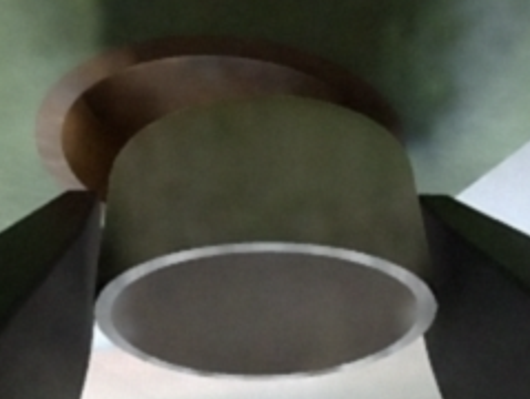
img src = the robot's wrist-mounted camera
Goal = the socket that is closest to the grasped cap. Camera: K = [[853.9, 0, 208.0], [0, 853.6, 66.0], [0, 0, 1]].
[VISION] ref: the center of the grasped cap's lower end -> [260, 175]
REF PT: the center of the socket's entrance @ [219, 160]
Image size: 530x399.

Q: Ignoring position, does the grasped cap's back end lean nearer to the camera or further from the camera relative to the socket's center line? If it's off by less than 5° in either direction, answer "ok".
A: ok
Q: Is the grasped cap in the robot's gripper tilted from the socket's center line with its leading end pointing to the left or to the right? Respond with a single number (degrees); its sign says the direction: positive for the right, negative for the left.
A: -3.3
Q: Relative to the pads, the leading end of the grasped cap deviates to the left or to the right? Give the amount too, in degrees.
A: Right, 1.0°
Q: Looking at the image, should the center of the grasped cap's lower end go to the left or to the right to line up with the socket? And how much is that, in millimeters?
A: Left, 5.4 mm
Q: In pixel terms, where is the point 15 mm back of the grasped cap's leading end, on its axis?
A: [263, 286]
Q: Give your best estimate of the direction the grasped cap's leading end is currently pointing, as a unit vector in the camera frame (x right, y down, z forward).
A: [0.02, -0.78, 0.62]
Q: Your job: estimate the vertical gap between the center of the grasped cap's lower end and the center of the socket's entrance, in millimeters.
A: 2.0 mm
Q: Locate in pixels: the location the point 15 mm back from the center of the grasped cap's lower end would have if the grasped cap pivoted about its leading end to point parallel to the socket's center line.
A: [255, 284]
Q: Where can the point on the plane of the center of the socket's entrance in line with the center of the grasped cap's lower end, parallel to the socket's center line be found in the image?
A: [261, 162]
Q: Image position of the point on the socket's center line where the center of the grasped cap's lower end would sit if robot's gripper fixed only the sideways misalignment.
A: [218, 173]
